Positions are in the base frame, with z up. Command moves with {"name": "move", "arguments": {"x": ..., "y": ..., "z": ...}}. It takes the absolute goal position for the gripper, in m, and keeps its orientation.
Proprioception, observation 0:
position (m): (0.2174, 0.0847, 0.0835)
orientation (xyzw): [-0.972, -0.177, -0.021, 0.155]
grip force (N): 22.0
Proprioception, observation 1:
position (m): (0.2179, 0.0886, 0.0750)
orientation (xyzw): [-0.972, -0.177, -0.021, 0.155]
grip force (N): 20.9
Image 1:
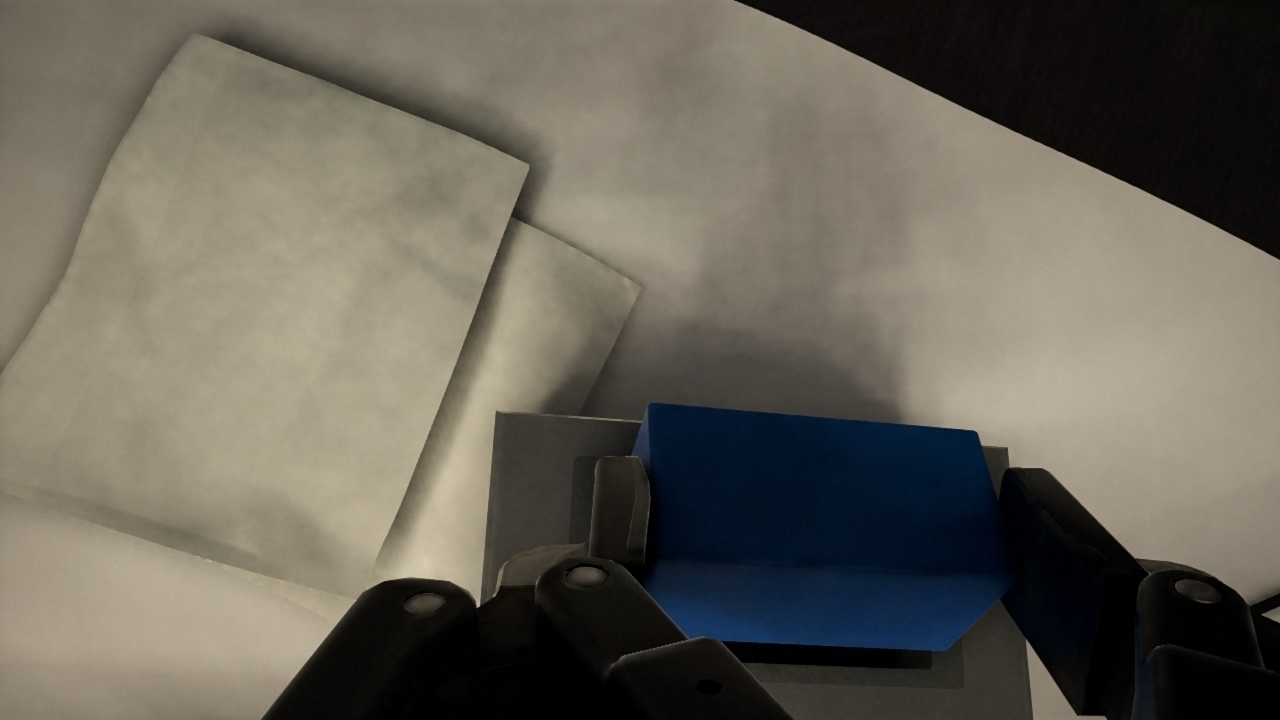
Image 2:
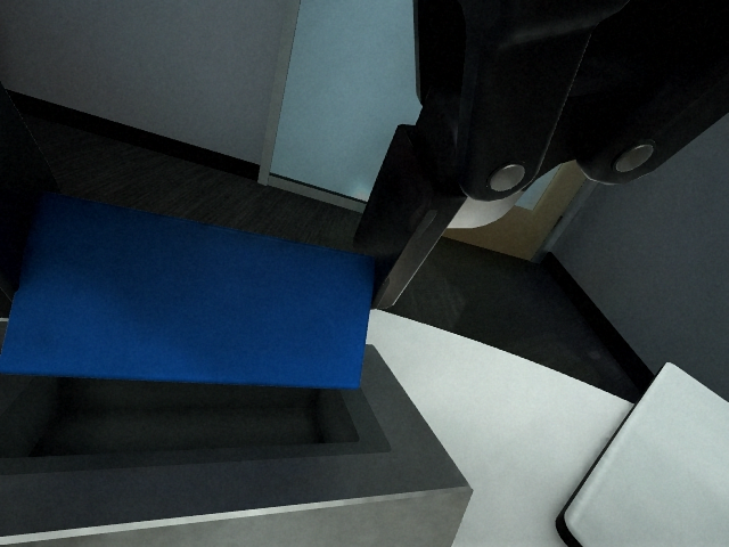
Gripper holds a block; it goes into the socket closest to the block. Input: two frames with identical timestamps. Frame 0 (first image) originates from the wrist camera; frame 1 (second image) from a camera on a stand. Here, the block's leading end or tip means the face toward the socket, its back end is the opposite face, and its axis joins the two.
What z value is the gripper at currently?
0.0750

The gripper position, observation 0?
(0.2174, 0.0847, 0.0835)

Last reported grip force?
20.9 N
